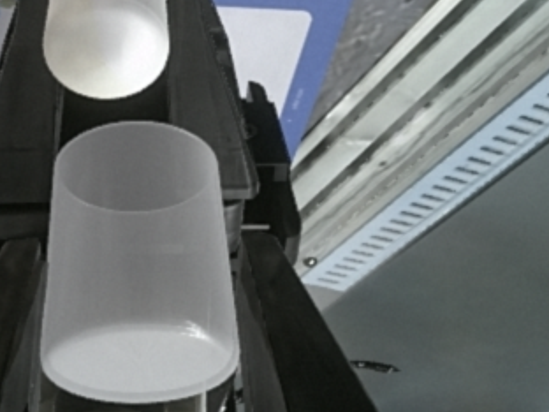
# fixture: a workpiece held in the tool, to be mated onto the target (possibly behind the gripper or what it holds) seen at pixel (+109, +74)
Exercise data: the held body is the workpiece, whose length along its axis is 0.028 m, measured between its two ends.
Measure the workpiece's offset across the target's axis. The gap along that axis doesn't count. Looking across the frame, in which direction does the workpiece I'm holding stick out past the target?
To the right.
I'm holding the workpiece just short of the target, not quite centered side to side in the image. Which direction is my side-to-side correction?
Leftward.
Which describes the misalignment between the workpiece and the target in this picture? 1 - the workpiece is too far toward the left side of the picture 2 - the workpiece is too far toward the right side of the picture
2
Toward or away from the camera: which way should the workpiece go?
Away from the camera
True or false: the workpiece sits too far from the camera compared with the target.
False
